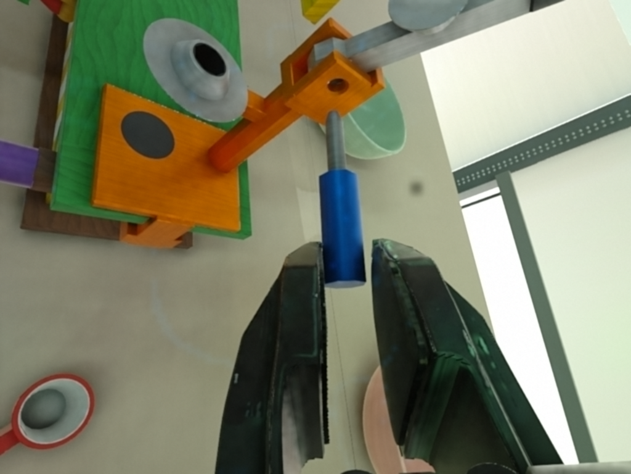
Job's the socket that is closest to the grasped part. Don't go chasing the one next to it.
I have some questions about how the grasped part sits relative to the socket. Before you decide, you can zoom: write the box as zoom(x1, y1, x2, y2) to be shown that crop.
zoom(240, 40, 410, 210)
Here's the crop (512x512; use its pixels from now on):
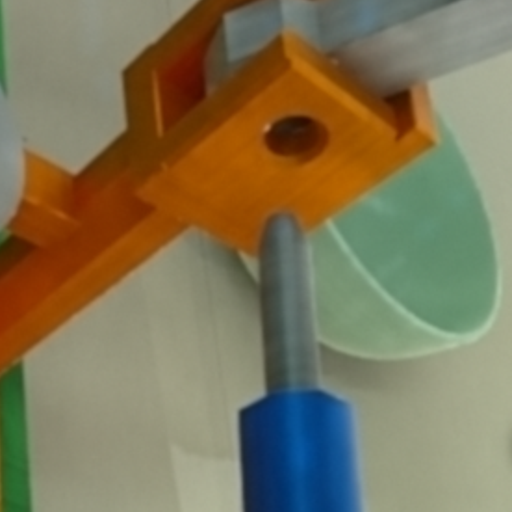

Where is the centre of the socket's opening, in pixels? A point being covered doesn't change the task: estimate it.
(293, 140)

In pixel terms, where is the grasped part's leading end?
(281, 220)

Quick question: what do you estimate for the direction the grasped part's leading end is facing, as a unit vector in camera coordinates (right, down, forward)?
[-0.04, -0.95, 0.31]

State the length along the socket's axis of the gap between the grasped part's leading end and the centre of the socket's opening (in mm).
9.0

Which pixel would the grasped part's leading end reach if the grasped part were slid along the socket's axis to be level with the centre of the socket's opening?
(272, 153)

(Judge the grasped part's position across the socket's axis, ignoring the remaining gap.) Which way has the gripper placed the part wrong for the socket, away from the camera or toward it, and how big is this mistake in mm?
Away from the camera, 1.4 mm.

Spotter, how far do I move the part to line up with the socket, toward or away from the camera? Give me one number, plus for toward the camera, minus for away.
+1.4 mm

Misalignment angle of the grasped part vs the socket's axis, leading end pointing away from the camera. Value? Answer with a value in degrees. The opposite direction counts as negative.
1

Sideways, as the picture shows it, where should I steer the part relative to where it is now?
Further right

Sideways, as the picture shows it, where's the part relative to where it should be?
Too far left

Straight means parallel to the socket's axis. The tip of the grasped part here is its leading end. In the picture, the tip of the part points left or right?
right

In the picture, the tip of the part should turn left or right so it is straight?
left

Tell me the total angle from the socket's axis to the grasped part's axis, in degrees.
3
